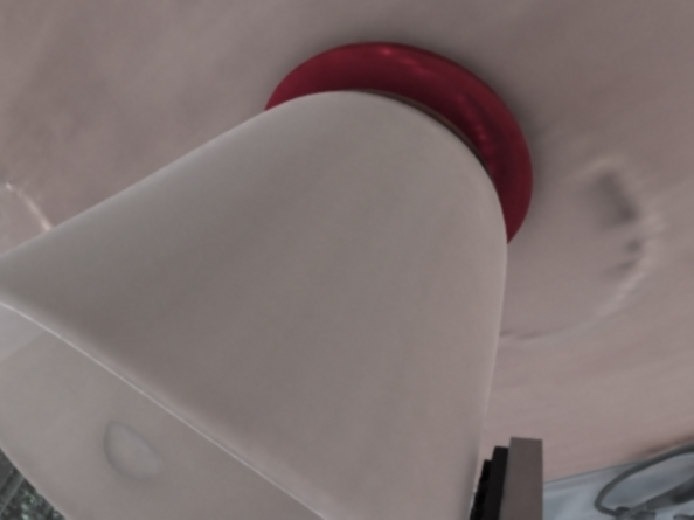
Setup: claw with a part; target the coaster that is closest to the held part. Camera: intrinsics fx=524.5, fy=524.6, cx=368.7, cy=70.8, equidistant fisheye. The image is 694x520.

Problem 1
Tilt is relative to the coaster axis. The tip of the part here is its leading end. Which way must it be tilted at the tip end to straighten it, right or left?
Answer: left

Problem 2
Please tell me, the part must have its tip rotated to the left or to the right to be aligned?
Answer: To the left.

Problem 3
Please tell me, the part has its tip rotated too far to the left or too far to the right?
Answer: Too far to the right.

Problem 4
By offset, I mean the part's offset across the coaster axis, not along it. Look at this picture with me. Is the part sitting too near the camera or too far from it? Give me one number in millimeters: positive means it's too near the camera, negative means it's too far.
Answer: -4.5 mm

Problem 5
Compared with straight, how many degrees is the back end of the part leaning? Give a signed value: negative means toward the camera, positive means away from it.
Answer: -9.5°
